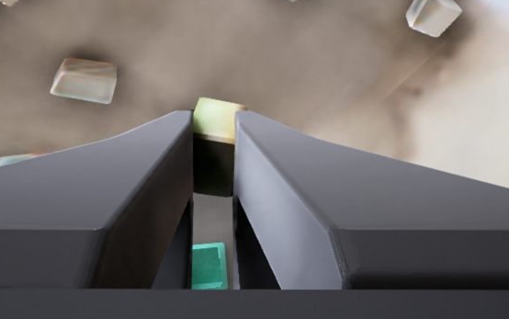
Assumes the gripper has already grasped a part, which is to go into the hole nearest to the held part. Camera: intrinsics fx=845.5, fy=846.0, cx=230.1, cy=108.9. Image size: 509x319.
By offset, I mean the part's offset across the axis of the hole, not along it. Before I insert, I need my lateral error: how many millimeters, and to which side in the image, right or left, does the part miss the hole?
5.2 mm, right
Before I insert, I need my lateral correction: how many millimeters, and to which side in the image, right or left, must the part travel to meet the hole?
5.2 mm, left
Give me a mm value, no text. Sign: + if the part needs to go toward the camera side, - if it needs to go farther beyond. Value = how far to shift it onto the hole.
5.5
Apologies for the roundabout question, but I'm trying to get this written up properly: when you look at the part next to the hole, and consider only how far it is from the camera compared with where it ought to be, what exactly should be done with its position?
Move it closer to the camera
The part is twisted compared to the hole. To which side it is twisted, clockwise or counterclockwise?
Clockwise
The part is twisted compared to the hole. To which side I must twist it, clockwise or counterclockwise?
Counterclockwise
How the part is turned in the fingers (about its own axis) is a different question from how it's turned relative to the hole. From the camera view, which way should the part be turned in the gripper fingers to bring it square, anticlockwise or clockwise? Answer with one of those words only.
anticlockwise
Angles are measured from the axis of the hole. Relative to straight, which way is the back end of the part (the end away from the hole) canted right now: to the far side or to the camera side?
Camera side
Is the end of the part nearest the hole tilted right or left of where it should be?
left
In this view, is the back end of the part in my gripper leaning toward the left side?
No
